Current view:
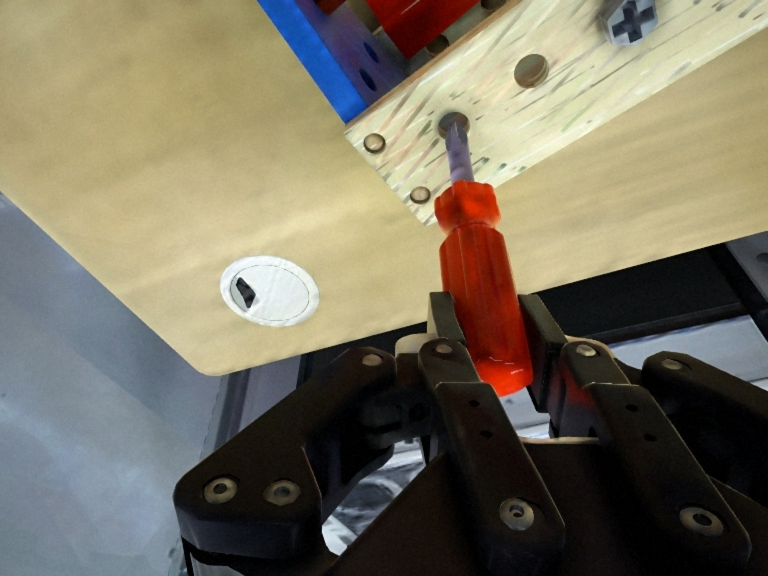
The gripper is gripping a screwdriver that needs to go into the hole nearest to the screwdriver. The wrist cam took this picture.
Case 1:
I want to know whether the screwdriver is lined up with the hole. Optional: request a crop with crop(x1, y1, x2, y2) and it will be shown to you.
crop(410, 70, 510, 170)
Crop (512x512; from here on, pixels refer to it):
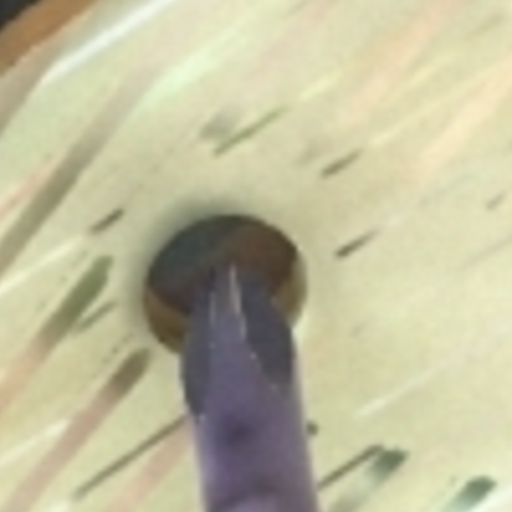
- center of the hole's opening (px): [226, 292]
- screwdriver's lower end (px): [227, 283]
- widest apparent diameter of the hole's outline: 164 px
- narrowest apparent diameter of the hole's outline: 146 px
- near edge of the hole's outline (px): [213, 217]
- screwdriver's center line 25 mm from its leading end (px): [252, 450]
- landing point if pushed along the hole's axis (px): [222, 257]
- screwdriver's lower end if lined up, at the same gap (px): [230, 319]
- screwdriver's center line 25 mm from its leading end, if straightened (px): [252, 424]
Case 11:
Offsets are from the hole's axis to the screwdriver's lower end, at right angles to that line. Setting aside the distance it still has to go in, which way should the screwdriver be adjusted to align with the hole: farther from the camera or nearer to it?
Farther
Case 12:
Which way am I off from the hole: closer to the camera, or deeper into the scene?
Closer to the camera.
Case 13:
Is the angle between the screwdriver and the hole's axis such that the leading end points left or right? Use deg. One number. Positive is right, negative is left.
1
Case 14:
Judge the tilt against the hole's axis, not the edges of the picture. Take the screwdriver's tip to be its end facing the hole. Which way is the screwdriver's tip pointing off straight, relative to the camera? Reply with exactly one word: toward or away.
toward
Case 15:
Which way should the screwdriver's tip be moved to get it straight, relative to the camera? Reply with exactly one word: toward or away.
away
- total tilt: 6°
